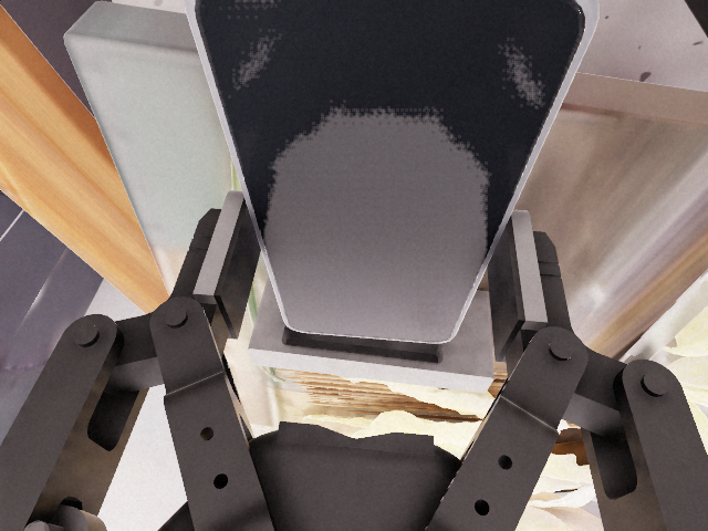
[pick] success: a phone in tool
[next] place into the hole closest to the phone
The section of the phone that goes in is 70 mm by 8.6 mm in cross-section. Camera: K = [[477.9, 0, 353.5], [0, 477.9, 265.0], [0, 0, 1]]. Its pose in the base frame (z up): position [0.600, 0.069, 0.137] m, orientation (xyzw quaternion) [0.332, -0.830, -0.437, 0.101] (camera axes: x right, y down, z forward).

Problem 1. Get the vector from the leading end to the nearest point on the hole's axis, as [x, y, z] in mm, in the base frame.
[1.5, 1.2, -0.3]
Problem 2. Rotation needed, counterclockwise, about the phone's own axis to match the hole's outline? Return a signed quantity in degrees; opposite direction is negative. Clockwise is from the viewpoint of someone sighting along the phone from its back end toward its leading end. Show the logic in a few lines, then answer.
Across its leading end, its midline runs from [296, 324] to [441, 336]
Matched to the hole, that would run from [296, 322] to [441, 338]
So it's rolled about 1° counterclockwise
So: -1
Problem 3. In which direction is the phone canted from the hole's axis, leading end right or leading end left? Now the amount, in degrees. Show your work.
Leading end at [368, 330]
50 mm back along its center line: [372, 270]
If it were straight, that would be at [377, 258]
The difference has a component of 3.3 px left
At about 2.97 px/mm, that's 3.3 / 2.97 = 1.1 mm
Its back end leans asin(1.1 / 50) = 1° that way, so its leading end points right
So: right, 1°
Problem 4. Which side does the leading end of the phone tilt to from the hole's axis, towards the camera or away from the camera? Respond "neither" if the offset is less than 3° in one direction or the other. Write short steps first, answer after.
Leading end at [368, 330]
50 mm back along its center line: [372, 270]
If it were straight, that would be at [377, 258]
The difference has a component of 12.5 px towards the camera
At about 2.37 px/mm, that's 12.5 / 2.37 = 5.3 mm
Its back end leans asin(5.3 / 50) = 6° that way, so its leading end points away from the camera
So: away
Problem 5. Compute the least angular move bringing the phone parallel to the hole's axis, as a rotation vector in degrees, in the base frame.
[5, 4, -1]
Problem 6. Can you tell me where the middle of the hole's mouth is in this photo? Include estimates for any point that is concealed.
[362, 343]
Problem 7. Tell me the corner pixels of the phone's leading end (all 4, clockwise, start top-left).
[298, 315], [441, 327], [441, 345], [295, 333]
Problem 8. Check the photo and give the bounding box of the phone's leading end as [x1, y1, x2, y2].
[295, 315, 441, 345]
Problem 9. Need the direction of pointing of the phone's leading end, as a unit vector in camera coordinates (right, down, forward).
[0.00, 0.51, 0.86]
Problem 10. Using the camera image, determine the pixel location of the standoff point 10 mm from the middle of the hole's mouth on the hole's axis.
[363, 332]
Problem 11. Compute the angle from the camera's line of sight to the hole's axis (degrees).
28°
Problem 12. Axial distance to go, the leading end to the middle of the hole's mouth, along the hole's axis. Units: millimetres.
13.4 mm
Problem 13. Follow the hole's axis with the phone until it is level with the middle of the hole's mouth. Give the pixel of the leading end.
[366, 344]
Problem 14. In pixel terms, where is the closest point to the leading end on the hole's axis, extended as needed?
[363, 328]
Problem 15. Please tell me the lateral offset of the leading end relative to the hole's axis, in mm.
2.0 mm
